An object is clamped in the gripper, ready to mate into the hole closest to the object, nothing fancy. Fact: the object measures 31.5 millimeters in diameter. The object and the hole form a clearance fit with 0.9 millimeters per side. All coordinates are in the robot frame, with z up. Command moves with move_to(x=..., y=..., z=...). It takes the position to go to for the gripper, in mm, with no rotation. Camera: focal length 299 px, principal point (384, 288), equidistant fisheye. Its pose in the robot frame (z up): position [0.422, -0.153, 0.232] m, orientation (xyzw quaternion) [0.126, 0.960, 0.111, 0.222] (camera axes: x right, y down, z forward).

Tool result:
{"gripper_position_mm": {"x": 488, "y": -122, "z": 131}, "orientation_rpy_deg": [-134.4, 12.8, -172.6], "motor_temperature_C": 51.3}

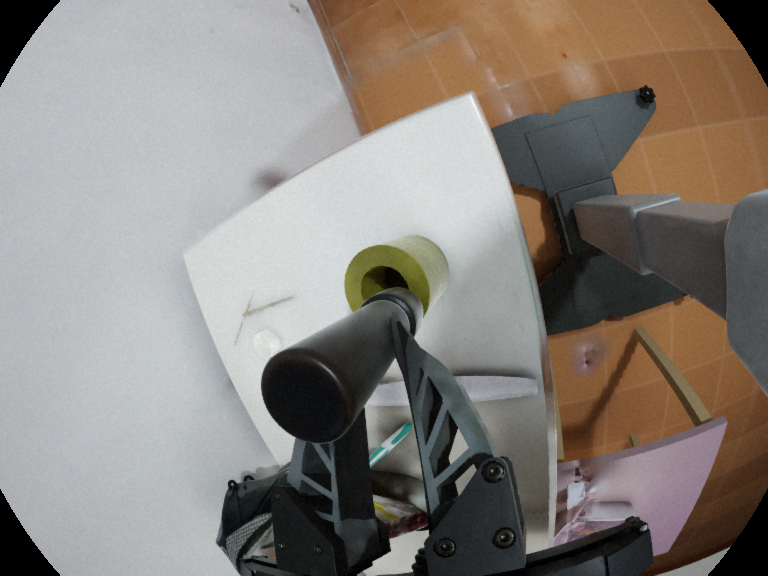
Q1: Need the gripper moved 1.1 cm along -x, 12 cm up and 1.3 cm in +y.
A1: move_to(x=477, y=-109, z=251)
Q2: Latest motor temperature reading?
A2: 51.3 C
